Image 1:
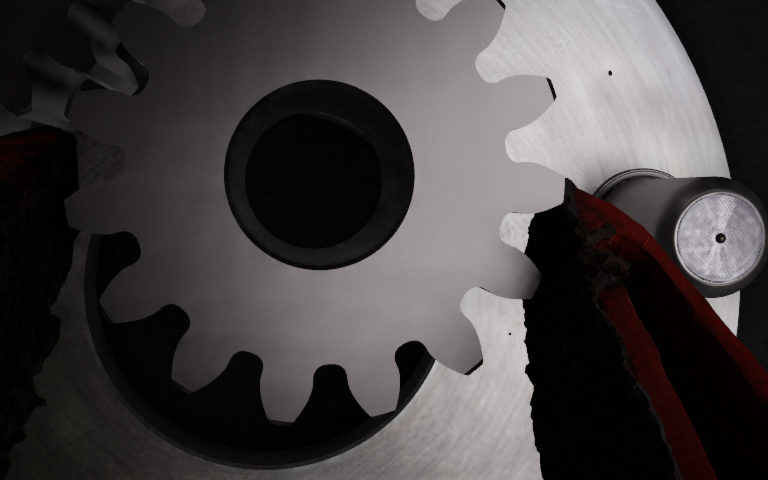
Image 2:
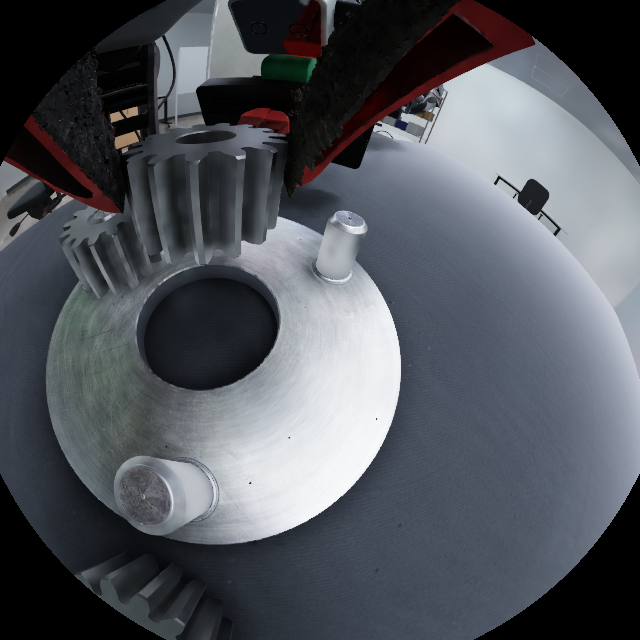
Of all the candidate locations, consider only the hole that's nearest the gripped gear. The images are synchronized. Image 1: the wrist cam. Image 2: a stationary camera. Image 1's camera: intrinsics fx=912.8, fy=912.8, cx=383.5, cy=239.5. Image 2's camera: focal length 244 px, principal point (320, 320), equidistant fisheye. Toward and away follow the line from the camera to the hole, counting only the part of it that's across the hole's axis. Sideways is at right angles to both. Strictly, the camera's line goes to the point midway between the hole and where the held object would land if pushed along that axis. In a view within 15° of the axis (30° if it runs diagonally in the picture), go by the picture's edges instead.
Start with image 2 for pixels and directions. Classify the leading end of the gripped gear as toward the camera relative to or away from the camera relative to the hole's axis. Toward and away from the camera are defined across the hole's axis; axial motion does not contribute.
Away

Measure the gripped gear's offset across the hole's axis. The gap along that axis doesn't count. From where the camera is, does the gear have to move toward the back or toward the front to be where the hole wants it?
front

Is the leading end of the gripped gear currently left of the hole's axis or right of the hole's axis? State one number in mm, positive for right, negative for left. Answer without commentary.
+6.0

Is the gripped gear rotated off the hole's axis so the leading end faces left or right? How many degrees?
1° left

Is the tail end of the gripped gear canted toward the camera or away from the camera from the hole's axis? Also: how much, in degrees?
0°

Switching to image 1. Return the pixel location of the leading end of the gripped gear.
(313, 180)

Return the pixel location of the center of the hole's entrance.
(268, 287)

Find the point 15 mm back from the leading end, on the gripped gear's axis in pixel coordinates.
(317, 177)

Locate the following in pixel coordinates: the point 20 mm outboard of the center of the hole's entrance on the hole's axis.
(261, 305)

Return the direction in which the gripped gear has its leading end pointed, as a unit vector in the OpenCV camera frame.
[-0.10, -0.05, 0.99]

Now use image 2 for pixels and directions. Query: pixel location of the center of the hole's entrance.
(204, 315)

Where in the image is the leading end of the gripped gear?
(206, 219)

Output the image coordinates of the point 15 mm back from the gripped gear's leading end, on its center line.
(204, 172)

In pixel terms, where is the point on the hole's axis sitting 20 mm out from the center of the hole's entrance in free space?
(193, 272)

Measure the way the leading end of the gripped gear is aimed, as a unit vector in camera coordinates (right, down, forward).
[-0.22, 0.58, 0.79]

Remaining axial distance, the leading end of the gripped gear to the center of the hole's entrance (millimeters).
26.9 mm

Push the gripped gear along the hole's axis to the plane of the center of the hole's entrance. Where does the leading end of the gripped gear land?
(214, 281)

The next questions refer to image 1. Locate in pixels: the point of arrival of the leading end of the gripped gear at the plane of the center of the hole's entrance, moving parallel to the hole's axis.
(312, 183)
